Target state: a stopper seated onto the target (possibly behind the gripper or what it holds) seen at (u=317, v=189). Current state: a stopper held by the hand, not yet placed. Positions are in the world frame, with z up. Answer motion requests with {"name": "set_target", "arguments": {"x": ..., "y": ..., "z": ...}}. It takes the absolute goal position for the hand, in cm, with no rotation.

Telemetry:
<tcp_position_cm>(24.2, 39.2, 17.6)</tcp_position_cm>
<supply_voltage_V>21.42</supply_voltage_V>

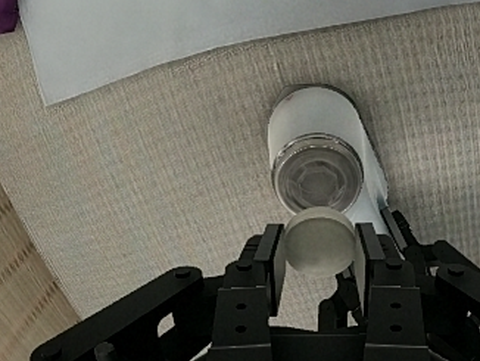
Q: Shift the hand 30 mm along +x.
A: {"name": "set_target", "arguments": {"x": 27.2, "y": 39.2, "z": 17.6}}
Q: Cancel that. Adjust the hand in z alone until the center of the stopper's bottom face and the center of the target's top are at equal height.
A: {"name": "set_target", "arguments": {"x": 24.2, "y": 39.2, "z": 11.5}}
